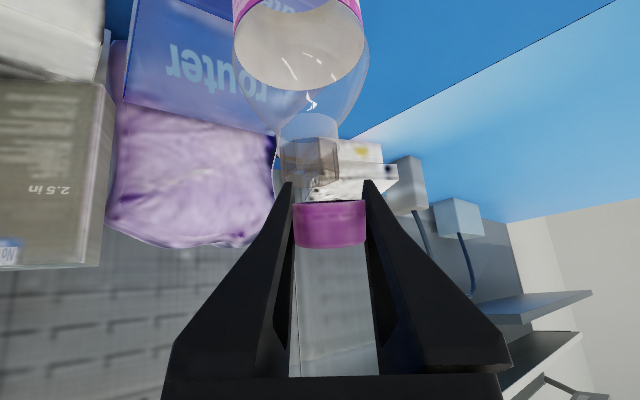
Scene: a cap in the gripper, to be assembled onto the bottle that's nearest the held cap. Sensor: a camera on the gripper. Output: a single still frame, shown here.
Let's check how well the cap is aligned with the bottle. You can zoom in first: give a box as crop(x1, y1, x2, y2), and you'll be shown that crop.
crop(230, 130, 390, 290)
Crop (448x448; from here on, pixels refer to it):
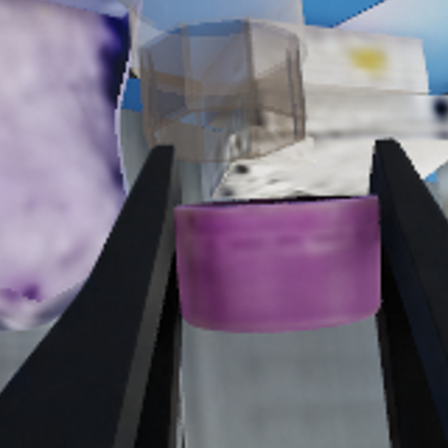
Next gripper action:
Tilt the cap's tail end 2° to the right and 18° toward the viewer, pivoting on its leading end. Shift the cap 6.1 mm to the left and 3.3 mm toward the viewer. Then guide it straight on.
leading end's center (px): x=275, y=200
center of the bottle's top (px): x=226, y=136
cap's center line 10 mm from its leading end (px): x=278, y=268
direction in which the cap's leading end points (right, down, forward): [-0.06, -1.00, -0.03]
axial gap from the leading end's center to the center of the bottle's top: 9.4 mm
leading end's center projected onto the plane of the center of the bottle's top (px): x=269, y=140
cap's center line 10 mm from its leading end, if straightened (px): x=281, y=267
